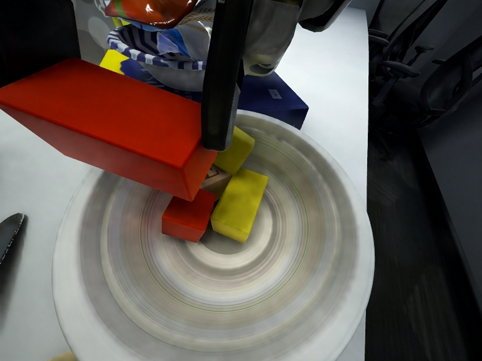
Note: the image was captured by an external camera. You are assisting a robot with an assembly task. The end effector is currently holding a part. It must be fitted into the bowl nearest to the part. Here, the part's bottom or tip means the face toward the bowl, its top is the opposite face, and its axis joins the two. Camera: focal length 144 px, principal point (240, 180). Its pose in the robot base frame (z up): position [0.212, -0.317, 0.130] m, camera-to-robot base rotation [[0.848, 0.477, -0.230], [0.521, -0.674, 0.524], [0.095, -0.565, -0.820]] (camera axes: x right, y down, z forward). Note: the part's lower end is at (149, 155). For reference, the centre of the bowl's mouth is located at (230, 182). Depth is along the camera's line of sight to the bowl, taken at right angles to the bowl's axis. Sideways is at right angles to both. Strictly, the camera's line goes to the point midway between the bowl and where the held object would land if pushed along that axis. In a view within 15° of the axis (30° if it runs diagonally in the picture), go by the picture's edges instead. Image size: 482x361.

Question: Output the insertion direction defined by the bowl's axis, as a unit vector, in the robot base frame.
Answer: [0.00, 0.00, -1.00]
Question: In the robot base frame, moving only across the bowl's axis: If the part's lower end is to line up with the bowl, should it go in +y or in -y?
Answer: +y
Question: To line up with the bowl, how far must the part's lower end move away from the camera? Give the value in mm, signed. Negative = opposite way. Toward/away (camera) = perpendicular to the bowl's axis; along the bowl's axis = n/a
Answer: -18
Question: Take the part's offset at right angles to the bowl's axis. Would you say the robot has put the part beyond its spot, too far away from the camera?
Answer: Yes
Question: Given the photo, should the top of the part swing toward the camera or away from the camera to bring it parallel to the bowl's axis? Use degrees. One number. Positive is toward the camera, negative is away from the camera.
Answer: -7
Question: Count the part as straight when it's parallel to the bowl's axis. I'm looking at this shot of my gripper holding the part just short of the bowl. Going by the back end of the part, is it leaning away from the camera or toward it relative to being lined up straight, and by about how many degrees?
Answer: Toward the camera, 7°
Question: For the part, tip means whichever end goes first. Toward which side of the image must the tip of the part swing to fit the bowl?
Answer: Right
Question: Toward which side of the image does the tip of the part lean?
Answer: Left
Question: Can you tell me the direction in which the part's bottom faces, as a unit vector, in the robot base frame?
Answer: [-0.12, 0.05, -0.99]
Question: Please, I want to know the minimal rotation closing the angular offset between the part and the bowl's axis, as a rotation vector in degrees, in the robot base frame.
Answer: [-3, -7, 0]
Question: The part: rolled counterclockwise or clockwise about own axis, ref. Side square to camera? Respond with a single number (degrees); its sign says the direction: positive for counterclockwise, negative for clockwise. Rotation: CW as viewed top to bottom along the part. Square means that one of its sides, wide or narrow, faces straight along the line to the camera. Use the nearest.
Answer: 34
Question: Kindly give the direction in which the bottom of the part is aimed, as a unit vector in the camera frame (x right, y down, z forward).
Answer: [-0.17, 0.47, 0.87]
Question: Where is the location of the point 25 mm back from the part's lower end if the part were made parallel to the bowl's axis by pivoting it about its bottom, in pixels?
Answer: (117, 103)
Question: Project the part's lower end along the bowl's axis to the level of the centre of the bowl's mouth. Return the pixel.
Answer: (160, 173)
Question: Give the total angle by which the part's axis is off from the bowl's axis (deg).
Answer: 8°
